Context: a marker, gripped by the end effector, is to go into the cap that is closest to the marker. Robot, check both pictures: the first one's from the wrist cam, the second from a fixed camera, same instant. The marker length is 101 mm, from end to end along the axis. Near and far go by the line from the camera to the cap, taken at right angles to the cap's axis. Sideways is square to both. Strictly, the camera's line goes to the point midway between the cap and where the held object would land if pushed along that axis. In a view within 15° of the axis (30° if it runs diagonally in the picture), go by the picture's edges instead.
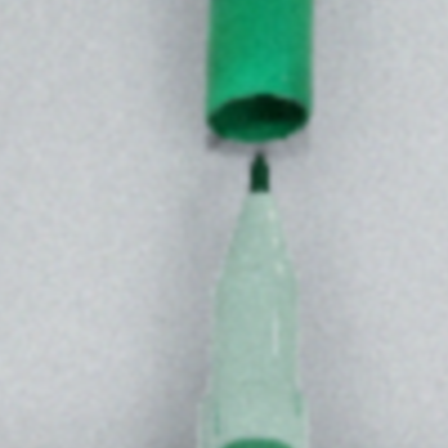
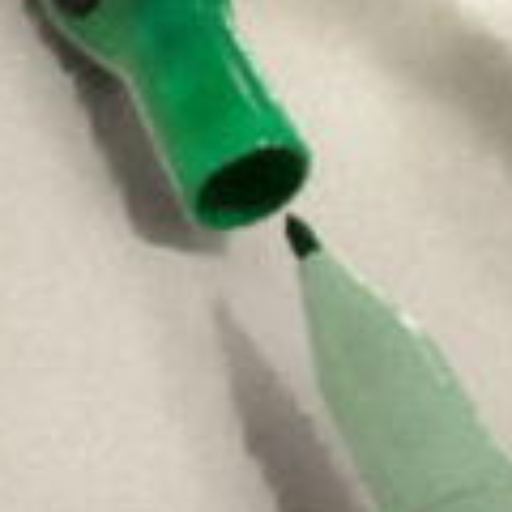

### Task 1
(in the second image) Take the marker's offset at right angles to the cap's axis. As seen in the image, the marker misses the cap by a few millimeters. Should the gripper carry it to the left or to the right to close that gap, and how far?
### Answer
To the left, 1.5 mm

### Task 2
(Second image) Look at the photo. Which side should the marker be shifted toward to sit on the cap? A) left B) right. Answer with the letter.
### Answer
A

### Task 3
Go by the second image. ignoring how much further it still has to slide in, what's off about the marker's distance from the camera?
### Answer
it's too close

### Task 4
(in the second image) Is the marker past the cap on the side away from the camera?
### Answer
No
